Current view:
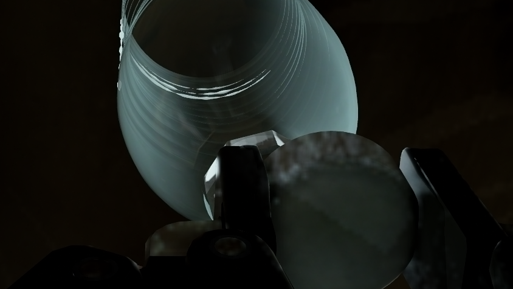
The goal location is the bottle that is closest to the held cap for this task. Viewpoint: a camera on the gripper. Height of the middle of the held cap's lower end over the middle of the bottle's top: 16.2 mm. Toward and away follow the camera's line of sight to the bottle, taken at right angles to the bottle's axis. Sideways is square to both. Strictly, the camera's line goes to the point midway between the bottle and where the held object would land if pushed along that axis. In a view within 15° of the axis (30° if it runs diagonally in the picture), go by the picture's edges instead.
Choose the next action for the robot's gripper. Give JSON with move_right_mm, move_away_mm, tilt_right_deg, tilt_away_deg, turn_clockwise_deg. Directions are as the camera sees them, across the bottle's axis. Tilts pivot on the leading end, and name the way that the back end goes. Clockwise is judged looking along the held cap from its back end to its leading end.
{"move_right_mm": -10.4, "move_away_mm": 3.5, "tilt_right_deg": 1, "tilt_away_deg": -1, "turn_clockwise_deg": 0}
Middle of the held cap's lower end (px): (325, 204)
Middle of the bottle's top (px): (266, 201)
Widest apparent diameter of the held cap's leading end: 163 px
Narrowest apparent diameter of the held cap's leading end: 141 px
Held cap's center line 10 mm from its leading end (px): (335, 230)
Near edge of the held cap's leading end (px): (301, 134)
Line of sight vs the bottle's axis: 26°
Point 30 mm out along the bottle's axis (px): (288, 275)
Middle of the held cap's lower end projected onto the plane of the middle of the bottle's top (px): (310, 169)
